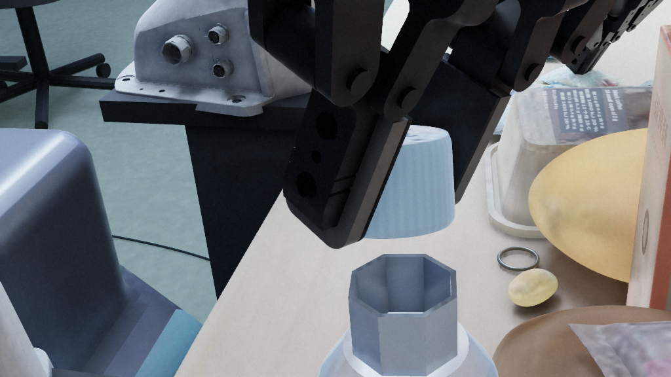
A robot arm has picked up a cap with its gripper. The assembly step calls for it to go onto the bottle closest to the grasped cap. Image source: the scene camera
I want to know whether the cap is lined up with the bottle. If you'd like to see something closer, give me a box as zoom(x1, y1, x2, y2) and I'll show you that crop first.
zoom(290, 140, 510, 360)
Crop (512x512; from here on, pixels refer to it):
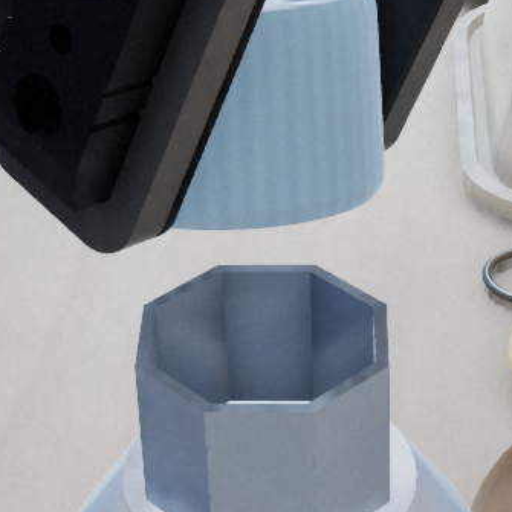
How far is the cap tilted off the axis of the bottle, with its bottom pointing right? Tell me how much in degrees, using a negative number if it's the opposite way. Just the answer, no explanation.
-1.0
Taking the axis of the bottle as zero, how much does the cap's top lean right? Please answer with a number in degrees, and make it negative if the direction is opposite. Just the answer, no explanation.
1.0
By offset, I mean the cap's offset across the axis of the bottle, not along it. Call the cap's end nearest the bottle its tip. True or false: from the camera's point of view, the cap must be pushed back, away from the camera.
False
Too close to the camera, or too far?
Too far.
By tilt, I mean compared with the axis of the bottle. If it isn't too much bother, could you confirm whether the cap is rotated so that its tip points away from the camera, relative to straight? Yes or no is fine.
No
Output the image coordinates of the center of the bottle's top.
(262, 334)
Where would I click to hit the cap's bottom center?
(228, 186)
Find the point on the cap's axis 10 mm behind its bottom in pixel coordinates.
(226, 98)
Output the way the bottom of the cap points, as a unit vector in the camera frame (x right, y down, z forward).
[0.05, 0.97, 0.23]
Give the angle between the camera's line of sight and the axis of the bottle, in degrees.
53.8°
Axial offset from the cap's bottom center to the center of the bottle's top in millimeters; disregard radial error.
11 mm
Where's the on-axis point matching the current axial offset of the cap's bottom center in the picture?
(258, 247)
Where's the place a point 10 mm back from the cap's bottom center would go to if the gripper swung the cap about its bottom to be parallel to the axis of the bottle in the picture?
(224, 107)
